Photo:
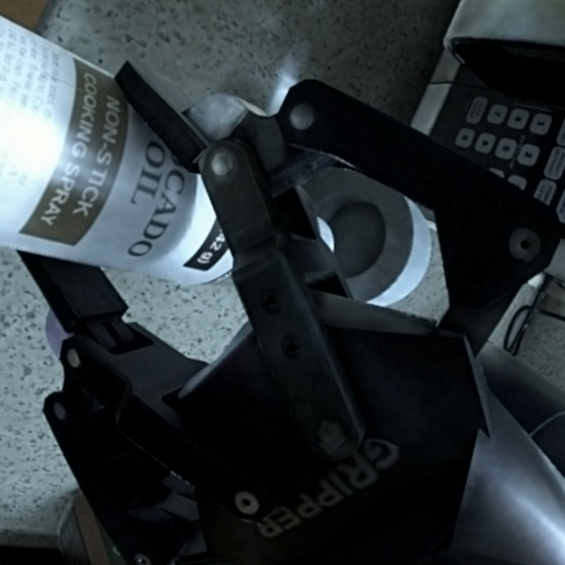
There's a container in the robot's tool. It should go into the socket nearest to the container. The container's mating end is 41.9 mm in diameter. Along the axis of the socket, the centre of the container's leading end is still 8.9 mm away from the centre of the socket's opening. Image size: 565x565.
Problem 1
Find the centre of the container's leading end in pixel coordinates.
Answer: x=305, y=247
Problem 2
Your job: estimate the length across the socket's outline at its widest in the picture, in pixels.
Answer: 89
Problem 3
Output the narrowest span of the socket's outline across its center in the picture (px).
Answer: 82
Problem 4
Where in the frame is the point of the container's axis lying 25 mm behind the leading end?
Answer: x=276, y=237
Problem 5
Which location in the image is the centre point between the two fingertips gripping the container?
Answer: x=79, y=152
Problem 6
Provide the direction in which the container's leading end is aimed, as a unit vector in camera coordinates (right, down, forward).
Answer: [0.51, 0.20, 0.84]
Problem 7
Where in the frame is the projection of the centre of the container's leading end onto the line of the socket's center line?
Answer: x=336, y=231
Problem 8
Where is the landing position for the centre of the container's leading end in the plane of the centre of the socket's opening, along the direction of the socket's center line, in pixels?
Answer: x=313, y=249
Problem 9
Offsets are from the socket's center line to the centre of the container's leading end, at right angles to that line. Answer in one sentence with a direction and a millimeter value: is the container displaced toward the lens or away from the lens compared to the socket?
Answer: It is displaced 11.9 mm away from the lens.
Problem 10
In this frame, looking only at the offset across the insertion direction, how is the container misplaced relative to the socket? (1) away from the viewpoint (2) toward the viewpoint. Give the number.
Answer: 1
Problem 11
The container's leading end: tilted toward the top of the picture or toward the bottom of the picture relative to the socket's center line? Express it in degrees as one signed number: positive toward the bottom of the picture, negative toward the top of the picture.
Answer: 1
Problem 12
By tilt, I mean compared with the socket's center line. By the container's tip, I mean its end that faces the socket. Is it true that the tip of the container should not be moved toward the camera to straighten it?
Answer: Yes
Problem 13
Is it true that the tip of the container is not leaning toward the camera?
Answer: No
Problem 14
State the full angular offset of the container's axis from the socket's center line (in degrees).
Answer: 7
